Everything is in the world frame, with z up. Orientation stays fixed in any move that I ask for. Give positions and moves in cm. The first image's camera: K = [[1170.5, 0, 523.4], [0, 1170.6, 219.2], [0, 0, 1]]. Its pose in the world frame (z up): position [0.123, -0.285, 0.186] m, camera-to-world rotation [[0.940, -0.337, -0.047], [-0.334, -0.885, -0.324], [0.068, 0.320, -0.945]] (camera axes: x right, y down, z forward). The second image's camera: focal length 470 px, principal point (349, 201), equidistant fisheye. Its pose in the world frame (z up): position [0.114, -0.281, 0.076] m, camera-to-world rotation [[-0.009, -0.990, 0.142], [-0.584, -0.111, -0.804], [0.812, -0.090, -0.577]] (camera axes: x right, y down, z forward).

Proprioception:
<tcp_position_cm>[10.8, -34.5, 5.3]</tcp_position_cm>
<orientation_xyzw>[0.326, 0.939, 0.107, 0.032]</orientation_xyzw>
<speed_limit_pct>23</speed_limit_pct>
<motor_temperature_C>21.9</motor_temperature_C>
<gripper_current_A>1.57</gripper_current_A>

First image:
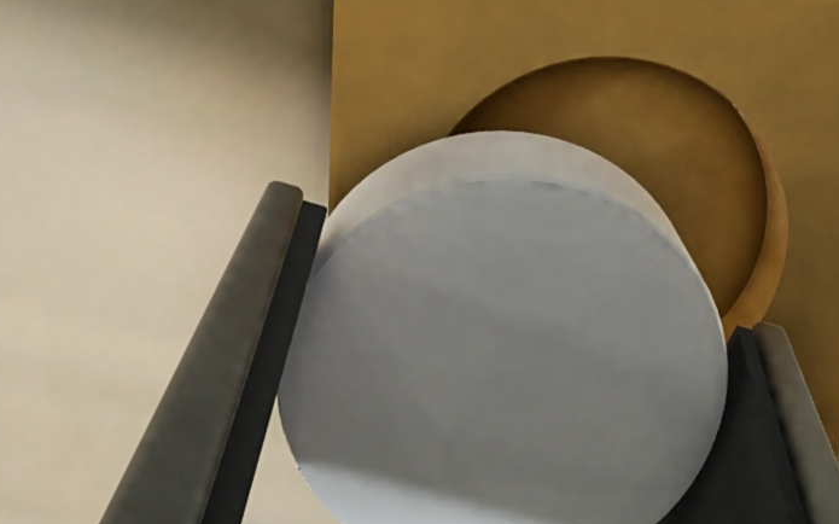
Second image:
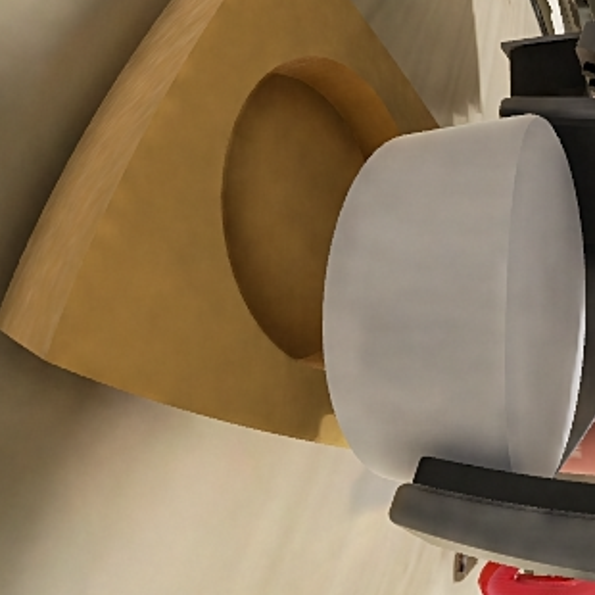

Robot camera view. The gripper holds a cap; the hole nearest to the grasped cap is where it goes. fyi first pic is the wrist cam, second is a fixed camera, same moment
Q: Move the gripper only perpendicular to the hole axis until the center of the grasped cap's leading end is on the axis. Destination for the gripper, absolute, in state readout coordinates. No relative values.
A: [12.4, -34.6, 5.3]
